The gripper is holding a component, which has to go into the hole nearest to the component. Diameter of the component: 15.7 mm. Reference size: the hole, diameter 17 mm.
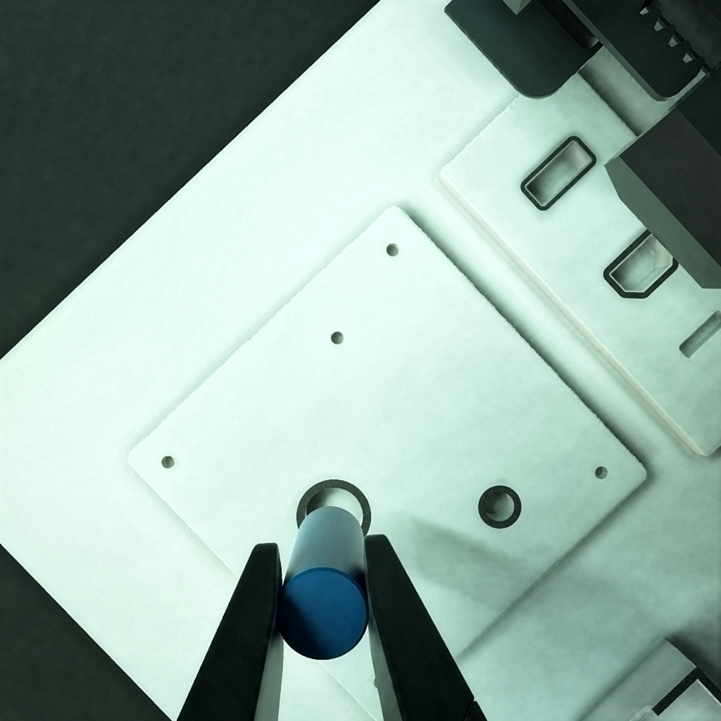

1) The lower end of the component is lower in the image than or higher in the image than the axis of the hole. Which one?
higher

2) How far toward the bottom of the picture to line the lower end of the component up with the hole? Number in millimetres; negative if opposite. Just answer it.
4

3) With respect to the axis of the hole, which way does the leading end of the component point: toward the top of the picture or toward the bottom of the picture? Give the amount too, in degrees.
down, 1°
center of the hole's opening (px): (333, 516)
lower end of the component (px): (330, 538)
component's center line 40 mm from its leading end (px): (324, 596)
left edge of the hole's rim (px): (304, 516)
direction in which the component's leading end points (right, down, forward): [-0.02, -0.01, 1.00]
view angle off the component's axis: 15°
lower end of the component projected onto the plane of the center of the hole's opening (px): (334, 502)
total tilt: 1°
